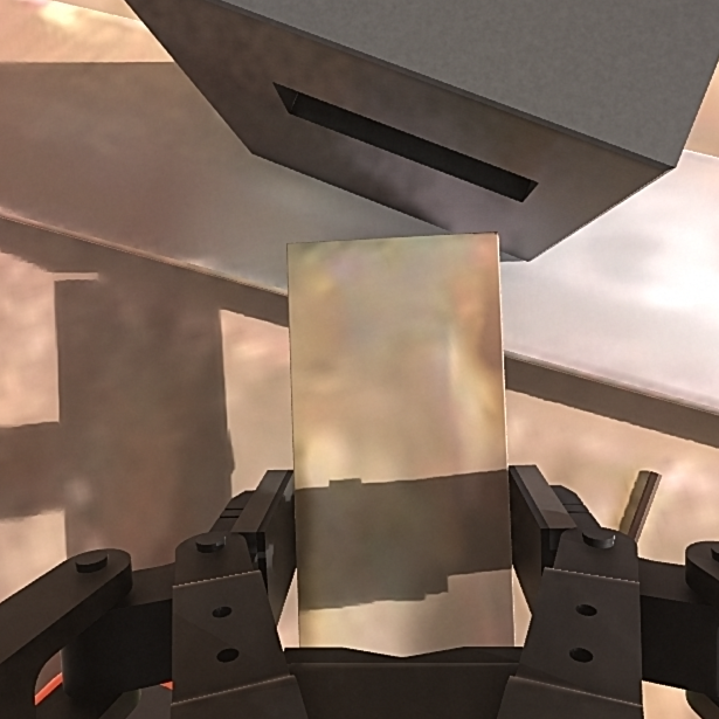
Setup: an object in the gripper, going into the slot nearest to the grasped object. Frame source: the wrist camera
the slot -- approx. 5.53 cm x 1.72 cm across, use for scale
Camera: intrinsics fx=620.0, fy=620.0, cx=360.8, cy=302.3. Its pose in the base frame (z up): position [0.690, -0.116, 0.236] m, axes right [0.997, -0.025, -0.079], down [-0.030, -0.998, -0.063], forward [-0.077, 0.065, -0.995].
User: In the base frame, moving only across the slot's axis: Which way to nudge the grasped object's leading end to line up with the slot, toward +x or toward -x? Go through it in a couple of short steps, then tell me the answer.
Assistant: Move to the right ≈ -5.7 mm, along [0.91, -0.40, -0.11]
Move away from the viewer ≈ -24.4 mm, along [-0.10, 0.04, -0.99]
x: -5.7 × 0.91 + -24.4 × -0.1 = -2.7 mm
=> -x
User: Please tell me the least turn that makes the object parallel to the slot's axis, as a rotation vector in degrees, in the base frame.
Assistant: [-2, 1, -25]
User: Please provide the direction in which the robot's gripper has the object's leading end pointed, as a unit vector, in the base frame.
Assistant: [-0.02, 1.00, 0.04]
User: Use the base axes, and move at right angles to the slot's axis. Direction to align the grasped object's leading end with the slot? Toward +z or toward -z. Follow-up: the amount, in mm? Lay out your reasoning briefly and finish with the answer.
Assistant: Move to the right ≈ -5.7 mm, along [0.91, -0.40, -0.11]
Move away from the viewer ≈ -24.4 mm, along [-0.10, 0.04, -0.99]
z: -5.7 × -0.11 + -24.4 × -0.99 = 24.8 mm
=> 24.8 mm +z
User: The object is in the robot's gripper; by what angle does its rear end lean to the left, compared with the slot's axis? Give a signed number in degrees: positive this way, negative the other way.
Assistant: -25
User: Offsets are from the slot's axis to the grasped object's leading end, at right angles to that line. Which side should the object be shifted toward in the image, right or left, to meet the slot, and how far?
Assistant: Left, 5.7 mm
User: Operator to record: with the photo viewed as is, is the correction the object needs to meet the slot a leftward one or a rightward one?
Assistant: Leftward
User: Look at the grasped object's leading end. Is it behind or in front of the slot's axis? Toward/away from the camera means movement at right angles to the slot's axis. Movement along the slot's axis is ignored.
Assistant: Behind
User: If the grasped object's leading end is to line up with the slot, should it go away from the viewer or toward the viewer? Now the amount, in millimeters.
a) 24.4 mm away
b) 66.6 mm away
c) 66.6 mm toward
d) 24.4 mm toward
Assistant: d
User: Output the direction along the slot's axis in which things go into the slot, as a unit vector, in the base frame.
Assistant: [0.41, 0.91, 0.00]
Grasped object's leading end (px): (391, 240)
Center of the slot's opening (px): (403, 145)
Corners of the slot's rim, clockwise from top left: (271, 81), (539, 182), (522, 202), (288, 113)
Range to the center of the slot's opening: 13.2 cm
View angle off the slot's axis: 74°
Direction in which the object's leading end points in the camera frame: [-0.05, -1.00, 0.03]
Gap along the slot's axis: 15.6 mm
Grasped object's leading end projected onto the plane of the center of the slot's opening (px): (415, 181)
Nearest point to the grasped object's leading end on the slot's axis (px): (374, 215)
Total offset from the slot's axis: 25.1 mm
